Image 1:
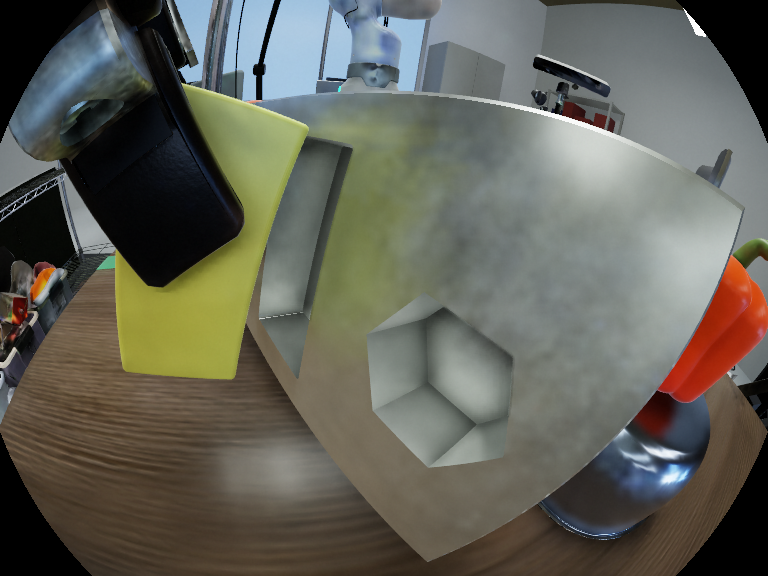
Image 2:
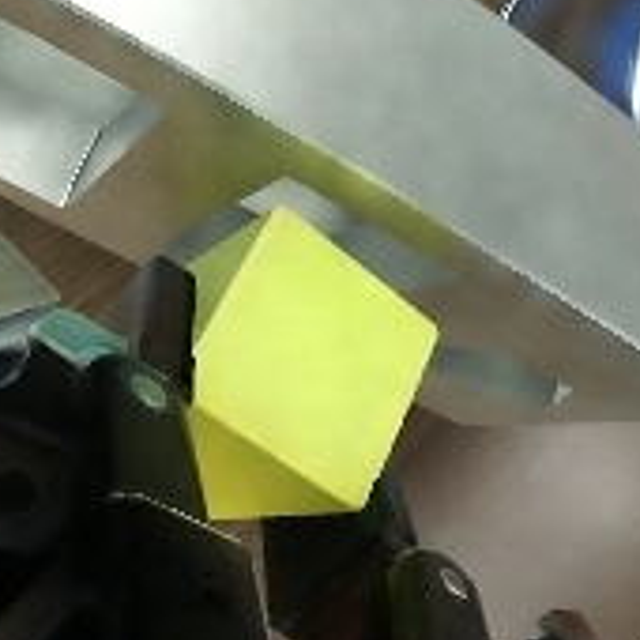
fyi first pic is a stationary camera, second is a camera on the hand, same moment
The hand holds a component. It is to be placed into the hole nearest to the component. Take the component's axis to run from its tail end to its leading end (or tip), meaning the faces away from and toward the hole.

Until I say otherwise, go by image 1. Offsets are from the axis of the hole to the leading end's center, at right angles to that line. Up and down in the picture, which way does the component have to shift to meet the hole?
Down
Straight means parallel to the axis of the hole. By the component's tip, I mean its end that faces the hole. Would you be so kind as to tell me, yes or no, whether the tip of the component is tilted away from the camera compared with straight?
No
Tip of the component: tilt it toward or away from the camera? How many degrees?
Away, 5.6°
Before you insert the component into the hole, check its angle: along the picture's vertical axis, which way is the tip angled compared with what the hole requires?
Down
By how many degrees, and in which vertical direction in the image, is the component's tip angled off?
11.5° down
